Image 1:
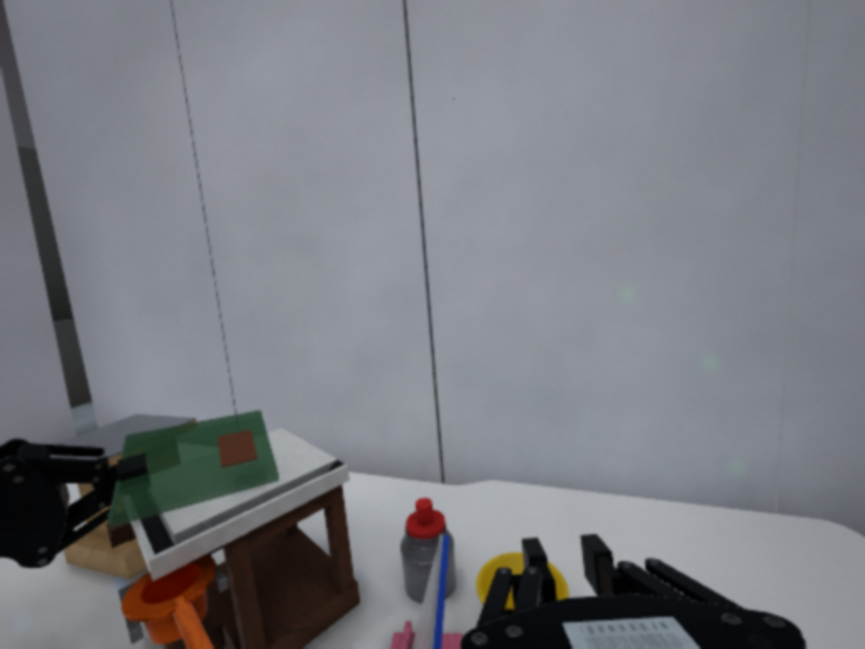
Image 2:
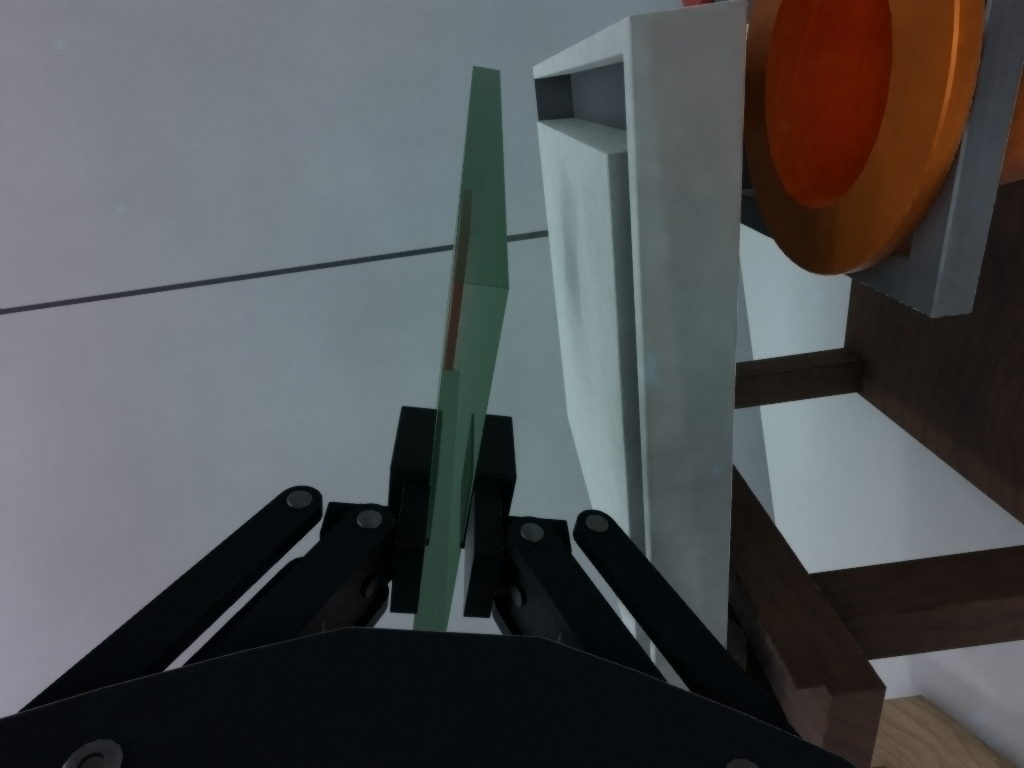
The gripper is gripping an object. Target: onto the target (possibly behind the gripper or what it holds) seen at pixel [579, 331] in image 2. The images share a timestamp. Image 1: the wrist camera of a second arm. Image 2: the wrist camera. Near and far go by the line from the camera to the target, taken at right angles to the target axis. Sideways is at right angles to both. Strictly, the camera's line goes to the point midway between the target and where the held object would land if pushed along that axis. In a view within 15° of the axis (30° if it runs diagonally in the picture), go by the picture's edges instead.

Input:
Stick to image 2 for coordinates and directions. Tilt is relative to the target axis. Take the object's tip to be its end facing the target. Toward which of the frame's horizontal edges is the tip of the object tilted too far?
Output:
Toward the bottom edge

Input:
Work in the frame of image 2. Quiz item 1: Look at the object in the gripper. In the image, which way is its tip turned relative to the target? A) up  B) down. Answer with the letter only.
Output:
B

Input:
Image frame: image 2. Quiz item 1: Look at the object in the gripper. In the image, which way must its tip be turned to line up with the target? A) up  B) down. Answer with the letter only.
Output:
A

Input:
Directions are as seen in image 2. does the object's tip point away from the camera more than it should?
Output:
yes

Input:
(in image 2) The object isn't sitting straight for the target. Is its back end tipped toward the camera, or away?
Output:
Toward

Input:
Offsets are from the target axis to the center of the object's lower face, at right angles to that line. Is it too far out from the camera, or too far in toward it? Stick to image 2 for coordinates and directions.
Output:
Too far in toward the camera, 27.2 mm.

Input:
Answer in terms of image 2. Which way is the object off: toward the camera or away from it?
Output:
Toward the camera, 27.2 mm.

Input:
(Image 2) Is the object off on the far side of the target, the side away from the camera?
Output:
No

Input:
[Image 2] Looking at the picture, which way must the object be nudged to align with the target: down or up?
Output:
Down

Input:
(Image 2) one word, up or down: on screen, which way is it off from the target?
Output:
up

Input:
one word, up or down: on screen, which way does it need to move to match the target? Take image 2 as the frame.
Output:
down
